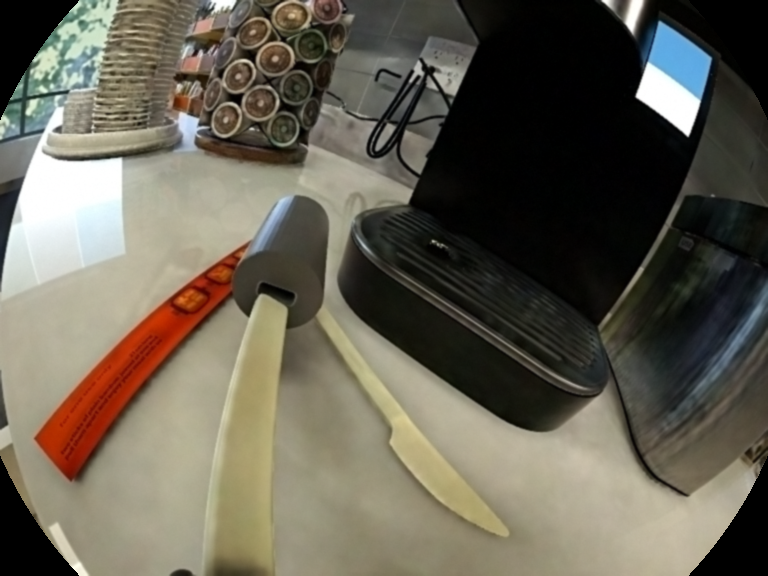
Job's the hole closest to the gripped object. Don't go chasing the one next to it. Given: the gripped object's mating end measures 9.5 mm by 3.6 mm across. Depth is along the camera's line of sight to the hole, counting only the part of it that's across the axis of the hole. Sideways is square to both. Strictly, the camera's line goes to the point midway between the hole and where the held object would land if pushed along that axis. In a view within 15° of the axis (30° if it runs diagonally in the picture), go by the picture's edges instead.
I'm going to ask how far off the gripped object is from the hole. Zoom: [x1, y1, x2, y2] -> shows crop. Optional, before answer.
[220, 230, 380, 390]
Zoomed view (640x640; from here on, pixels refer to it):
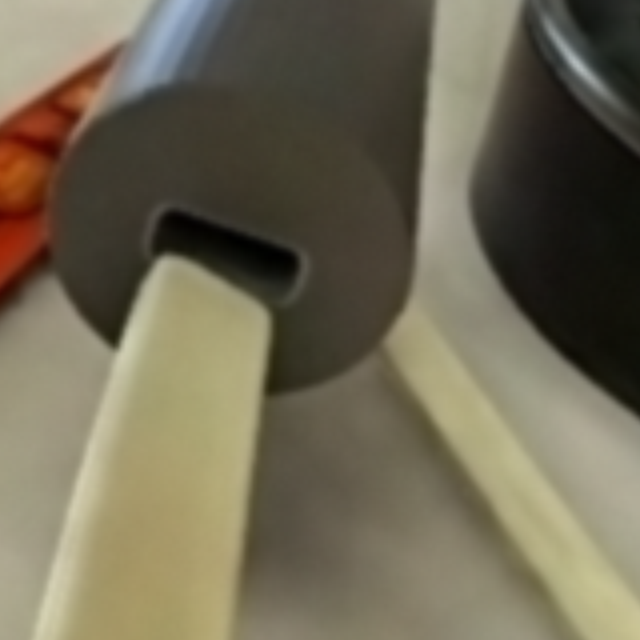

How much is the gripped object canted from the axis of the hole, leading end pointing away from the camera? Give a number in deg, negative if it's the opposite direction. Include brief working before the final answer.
Leading end at [212, 288]
20 mm back along its center line: [166, 486]
If it were straight, that would be at [156, 507]
The difference has a component of 21.6 px closer to the camera
At about 11.54 px/mm, that's 21.6 / 11.54 = 1.9 mm
Its back end leans asin(1.9 / 20) = 5° that way, so its leading end points farther from the camera
So: 5

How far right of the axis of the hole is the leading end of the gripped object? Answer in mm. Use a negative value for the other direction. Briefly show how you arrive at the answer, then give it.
Leading end at [212, 288], hole at [225, 256]
Gap along the axis ≈ 3.8 mm
Pushed straight in, it lands at [221, 255]
Its miss has a component of 3.8 px left
Scale that way ≈ 13.81 px/mm
Offset = 3.8 / 13.81 = 0.3 mm
So: -0.3

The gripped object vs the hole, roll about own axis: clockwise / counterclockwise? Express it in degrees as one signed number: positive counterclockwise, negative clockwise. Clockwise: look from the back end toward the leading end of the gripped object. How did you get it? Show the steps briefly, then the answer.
Across its leading end, its midline runs from [157, 255] to [265, 319]
Matched to the hole, that would run from [151, 267] to [272, 308]
So it's rolled about 14° clockwise
So: -14

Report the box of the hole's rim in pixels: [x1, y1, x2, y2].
[145, 203, 307, 306]

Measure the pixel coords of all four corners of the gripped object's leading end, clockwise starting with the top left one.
[170, 237], [279, 302], [253, 336], [145, 273]

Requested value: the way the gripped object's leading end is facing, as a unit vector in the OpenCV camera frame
[-0.18, -0.50, 0.85]

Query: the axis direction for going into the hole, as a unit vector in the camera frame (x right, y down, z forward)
[-0.13, -0.57, 0.81]

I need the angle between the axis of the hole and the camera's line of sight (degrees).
38
